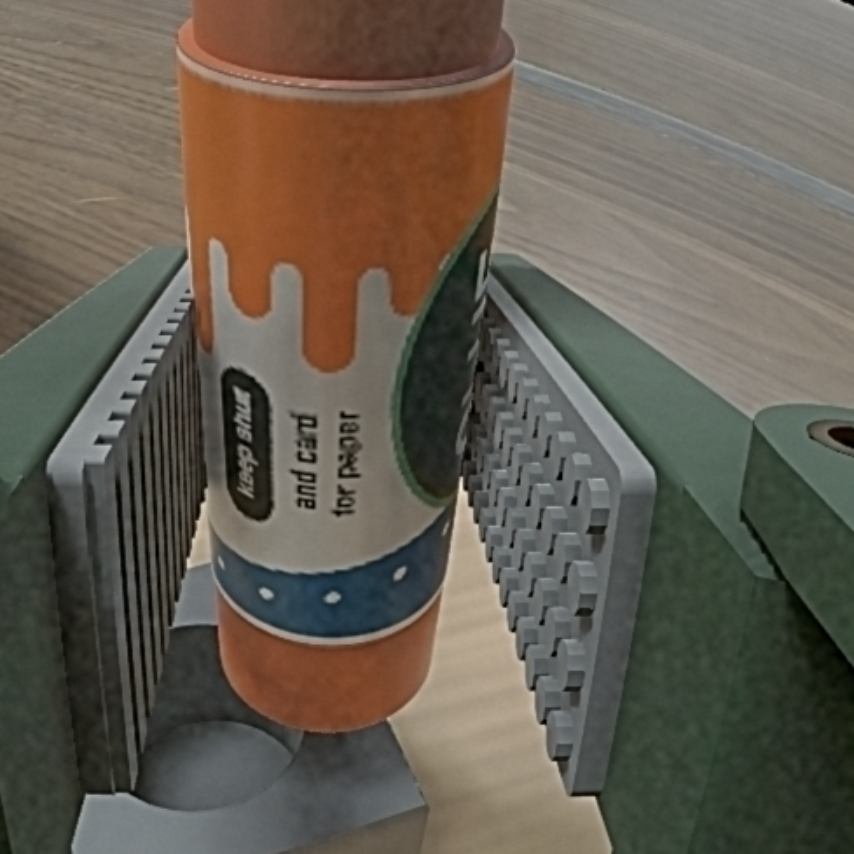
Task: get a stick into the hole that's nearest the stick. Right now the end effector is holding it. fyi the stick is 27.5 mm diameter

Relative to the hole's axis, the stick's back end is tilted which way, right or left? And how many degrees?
1° right

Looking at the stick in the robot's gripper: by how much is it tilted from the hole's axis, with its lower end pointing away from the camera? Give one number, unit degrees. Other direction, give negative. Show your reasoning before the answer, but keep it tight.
Lower end at (326, 646)
50 mm back along its center line: (337, 312)
If it were straight, that would be at (330, 333)
The difference has a component of 21.2 px away from the camera
At about 6.45 px/mm, that's 21.2 / 6.45 = 3.3 mm
Its back end leans asin(3.3 / 50) = 4° that way, so its lower end points towards the camera
Final answer: -4

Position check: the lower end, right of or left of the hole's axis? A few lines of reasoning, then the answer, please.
Lower end at (326, 646), hole at (196, 712)
Gap along the axis ≈ 14.2 mm
Pushed straight in, it lands at (325, 705)
Its miss has a component of 130.2 px right
Scale that way ≈ 7.2 px/mm
Offset = 130.2 / 7.2 = 18.1 mm
Final answer: Right
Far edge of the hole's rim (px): (192, 624)
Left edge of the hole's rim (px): (87, 720)
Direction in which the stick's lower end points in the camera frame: [-0.02, 0.66, 0.75]
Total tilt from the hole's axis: 4°
